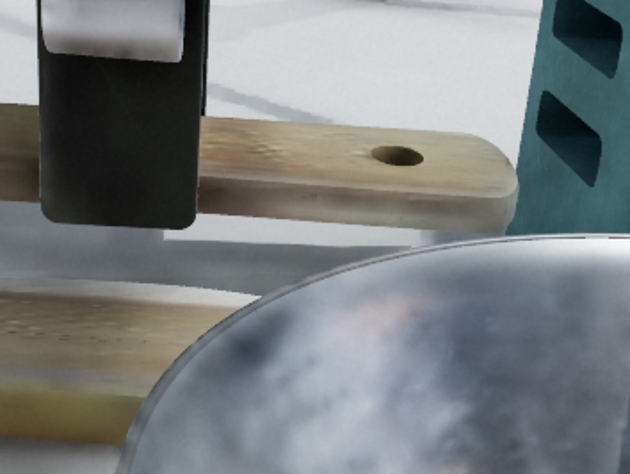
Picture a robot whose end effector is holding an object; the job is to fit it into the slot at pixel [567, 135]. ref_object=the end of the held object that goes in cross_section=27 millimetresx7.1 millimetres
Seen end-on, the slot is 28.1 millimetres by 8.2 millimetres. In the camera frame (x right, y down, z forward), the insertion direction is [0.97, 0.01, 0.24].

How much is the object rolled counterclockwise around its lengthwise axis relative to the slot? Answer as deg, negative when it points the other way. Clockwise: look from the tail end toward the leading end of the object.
-4

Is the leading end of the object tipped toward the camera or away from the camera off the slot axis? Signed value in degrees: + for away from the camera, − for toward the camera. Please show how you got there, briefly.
If it were straight, the object would be seen about 71° from end-on
It's seen about 75° from end-on
Its tail end leans 75 - 71 = 4° away from the camera, so its leading end points toward the camera
Final answer: -4

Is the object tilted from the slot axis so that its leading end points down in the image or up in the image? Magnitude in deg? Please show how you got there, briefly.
Leading end at (512, 182)
50 mm back along its center line: (195, 164)
If it were straight, that would be at (196, 172)
The difference has a component of 7.3 px up in the image
At about 6.65 px/mm, that's 7.3 / 6.65 = 1.1 mm
Its tail end leans asin(1.1 / 50) = 1° that way, so its leading end points down in the image
Final answer: down, 1°

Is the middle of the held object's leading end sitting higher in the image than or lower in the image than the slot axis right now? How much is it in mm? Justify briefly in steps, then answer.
Leading end at (512, 182), slot at (567, 135)
Gap along the axis ≈ 7.7 mm
Pushed straight in, it lands at (558, 184)
Its miss has a component of 48.9 px down in the image
Scale that way ≈ 6.33 px/mm
Offset = 48.9 / 6.33 = 7.7 mm
Final answer: lower, 7.7 mm

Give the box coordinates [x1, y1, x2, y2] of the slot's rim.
[536, 90, 601, 186]

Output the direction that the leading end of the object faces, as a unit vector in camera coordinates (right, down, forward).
[0.99, 0.04, 0.16]
